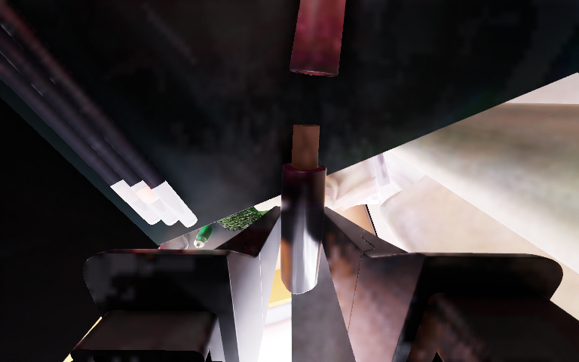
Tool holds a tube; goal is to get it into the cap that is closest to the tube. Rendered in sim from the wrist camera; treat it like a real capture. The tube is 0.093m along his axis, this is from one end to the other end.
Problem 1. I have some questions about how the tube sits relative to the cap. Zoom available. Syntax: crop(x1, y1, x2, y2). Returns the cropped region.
crop(230, 60, 390, 220)
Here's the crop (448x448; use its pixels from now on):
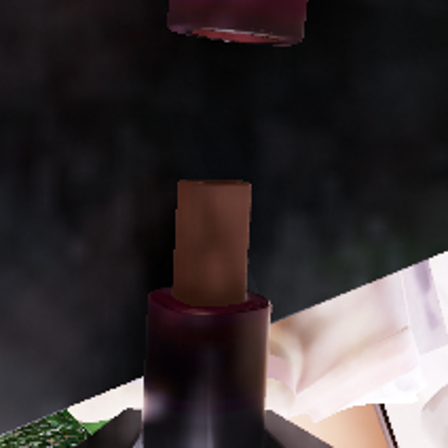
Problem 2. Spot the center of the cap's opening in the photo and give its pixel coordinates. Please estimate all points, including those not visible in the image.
(233, 36)
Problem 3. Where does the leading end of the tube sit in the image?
(214, 180)
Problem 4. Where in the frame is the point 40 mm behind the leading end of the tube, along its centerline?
(203, 404)
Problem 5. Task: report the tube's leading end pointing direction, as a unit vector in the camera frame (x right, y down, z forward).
[0.02, -0.93, -0.36]
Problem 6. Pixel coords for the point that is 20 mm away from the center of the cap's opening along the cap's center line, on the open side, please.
(213, 181)
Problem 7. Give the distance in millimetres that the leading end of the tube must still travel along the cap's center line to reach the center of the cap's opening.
19.9 mm
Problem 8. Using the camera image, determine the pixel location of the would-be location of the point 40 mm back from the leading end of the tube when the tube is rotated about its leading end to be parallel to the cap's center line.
(184, 393)
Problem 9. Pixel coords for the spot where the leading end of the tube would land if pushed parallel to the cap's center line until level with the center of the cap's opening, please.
(234, 37)
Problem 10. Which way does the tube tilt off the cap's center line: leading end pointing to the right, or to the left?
left
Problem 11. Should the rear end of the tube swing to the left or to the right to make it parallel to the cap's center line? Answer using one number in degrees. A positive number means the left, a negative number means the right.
5
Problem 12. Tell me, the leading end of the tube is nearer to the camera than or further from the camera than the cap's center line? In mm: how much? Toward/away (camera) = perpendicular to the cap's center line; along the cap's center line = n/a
Unclear from this view: probably between 2.0 mm nearer and 11.0 mm further. I'd look again from closer, or from another side.
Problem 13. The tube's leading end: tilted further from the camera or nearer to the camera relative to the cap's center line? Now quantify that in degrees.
further, 5°
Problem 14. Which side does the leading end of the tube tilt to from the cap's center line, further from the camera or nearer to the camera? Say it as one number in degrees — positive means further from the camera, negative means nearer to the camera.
5
